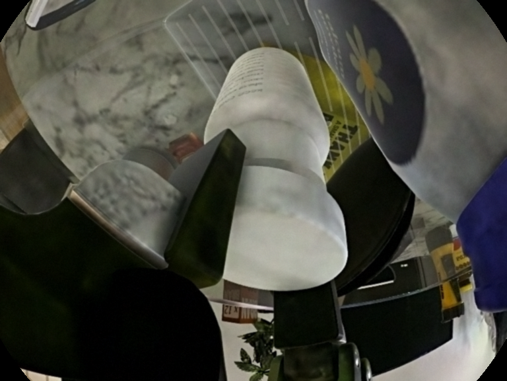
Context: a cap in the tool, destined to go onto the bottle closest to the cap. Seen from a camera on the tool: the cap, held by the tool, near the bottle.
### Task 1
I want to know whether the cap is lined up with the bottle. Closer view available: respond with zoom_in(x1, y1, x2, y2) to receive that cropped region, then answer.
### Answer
zoom_in(140, 50, 410, 320)
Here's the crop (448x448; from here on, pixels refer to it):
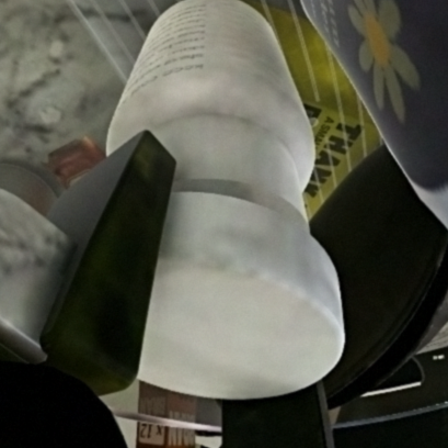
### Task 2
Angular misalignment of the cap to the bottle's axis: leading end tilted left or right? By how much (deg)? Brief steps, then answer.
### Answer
Leading end at (206, 296)
10 mm back along its center line: (196, 345)
If it were straight, that would be at (204, 349)
The difference has a component of 8.3 px left
At about 6.06 px/mm, that's 8.3 / 6.06 = 1.4 mm
Its rear end leans asin(1.4 / 10) = 8° that way, so its leading end points right
So: right, 8°
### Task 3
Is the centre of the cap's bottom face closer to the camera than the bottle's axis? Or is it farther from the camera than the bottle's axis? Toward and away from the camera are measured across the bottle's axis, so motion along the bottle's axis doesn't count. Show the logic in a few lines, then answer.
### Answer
Leading end at (206, 296), bottle at (209, 250)
Gap along the axis ≈ 11.0 mm
Pushed straight on, it lands at (208, 245)
Its miss has a component of 5.3 px closer to the camera
Scale that way ≈ 2.73 px/mm
Offset = 5.3 / 2.73 = 1.9 mm
So: closer
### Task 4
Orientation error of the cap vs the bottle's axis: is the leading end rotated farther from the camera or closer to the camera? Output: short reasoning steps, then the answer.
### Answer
If it were straight, the cap would be seen about 65° from end-on
It's seen about 55° from end-on
Its rear end leans 65 - 55 = 10° closer to the camera, so its leading end points farther from the camera
So: farther
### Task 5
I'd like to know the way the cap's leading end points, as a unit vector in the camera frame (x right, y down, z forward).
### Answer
[0.20, -0.69, 0.70]
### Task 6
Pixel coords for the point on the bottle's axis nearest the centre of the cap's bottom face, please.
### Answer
(207, 300)
